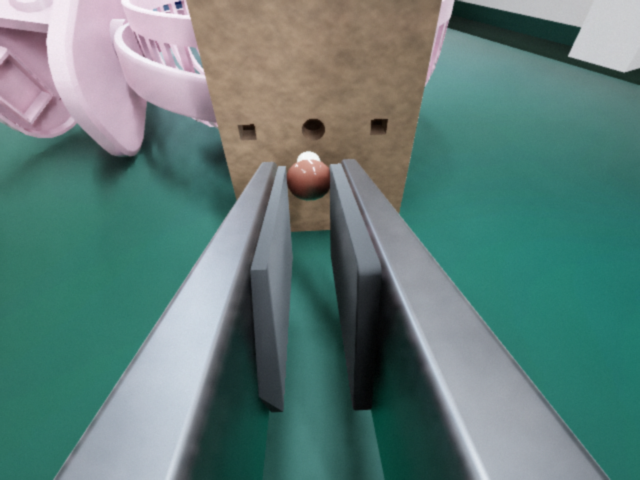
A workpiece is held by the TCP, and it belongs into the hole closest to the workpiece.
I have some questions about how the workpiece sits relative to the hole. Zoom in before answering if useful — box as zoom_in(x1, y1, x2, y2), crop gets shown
zoom_in(240, 70, 370, 200)
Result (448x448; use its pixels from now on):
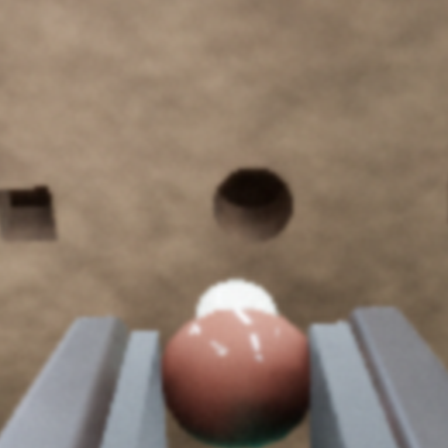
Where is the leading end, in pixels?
[236, 317]
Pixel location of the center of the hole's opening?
[252, 206]
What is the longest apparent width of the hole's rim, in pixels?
81 px
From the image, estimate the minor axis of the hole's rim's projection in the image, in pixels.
76 px
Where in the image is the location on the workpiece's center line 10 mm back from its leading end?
[239, 385]
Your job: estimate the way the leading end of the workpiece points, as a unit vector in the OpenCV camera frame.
[-0.05, -0.70, 0.71]
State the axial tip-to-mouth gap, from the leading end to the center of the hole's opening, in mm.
19.6 mm
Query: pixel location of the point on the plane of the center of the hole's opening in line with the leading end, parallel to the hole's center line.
[231, 207]
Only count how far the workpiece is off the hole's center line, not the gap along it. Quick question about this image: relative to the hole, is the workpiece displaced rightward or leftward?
It's displaced leftward.
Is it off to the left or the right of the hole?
left
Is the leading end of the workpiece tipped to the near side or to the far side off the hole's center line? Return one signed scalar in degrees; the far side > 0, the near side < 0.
1
